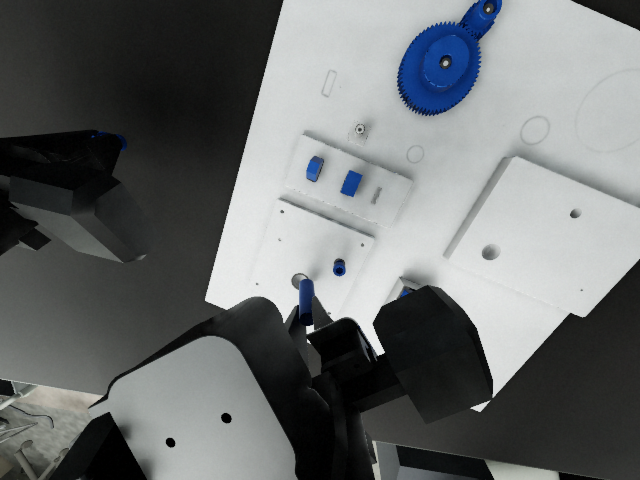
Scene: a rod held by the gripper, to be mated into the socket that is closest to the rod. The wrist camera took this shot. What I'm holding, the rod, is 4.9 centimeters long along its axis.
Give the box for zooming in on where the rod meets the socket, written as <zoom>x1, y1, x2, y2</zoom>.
<zoom>240, 240, 340, 340</zoom>
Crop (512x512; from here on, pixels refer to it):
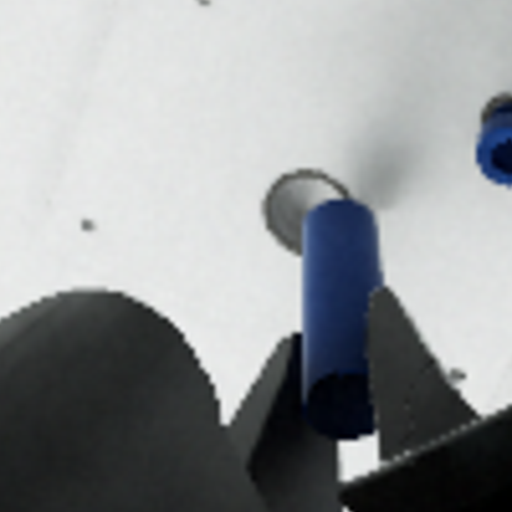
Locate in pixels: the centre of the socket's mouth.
[309, 214]
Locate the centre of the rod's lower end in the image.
[339, 228]
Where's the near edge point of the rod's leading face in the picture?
[352, 197]
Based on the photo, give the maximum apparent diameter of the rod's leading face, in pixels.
77 px
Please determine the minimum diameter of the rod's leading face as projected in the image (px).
62 px
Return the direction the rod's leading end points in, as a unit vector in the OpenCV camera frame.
[-0.10, -0.41, 0.91]
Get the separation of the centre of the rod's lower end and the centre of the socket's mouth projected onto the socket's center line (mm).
9.4 mm
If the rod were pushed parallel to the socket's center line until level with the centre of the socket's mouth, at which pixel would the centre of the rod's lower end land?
[346, 207]
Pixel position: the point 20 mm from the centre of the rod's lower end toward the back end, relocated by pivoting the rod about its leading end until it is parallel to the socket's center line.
[323, 277]
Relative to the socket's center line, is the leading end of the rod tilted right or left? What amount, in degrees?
Left, 14°
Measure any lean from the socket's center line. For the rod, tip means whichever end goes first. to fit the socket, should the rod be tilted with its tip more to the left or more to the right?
right
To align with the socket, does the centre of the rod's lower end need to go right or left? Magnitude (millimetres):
Left, 7.2 mm
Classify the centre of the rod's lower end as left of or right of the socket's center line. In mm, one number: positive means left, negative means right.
-7.2
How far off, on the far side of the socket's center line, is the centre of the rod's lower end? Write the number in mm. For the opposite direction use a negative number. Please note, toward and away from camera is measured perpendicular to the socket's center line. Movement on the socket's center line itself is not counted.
-4.7
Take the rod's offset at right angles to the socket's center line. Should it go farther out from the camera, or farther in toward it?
Farther out from the camera, 4.7 mm.
